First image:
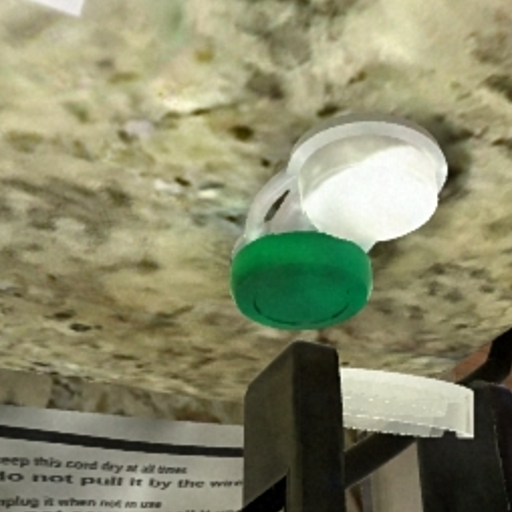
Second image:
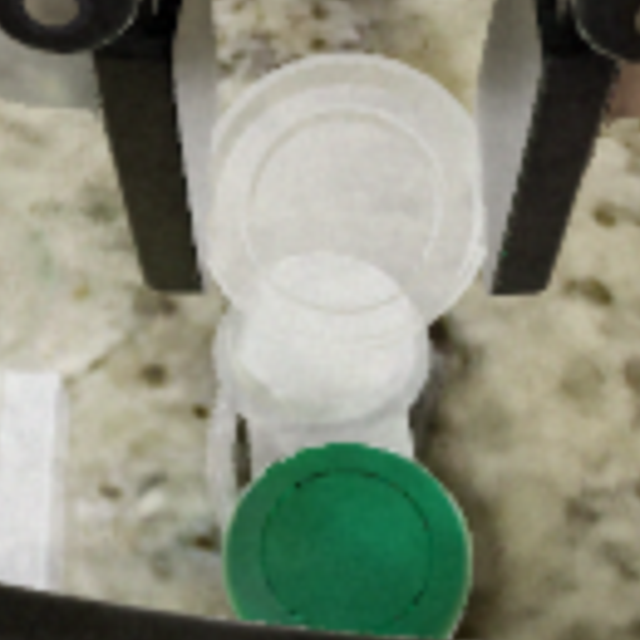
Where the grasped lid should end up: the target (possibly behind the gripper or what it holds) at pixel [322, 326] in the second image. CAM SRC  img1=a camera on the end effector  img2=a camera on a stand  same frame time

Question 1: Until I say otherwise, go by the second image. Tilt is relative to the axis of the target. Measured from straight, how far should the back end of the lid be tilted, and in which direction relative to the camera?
21°, away from the camera
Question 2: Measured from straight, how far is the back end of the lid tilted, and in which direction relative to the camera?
21°, toward the camera
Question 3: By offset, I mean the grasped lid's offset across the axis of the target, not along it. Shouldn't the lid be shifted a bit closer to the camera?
No
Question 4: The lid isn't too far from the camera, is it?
No, it isn't.
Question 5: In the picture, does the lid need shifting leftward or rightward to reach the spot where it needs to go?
It needs shifting leftward.
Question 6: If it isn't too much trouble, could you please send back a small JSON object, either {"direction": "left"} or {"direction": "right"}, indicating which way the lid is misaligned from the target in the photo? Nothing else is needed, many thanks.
{"direction": "right"}
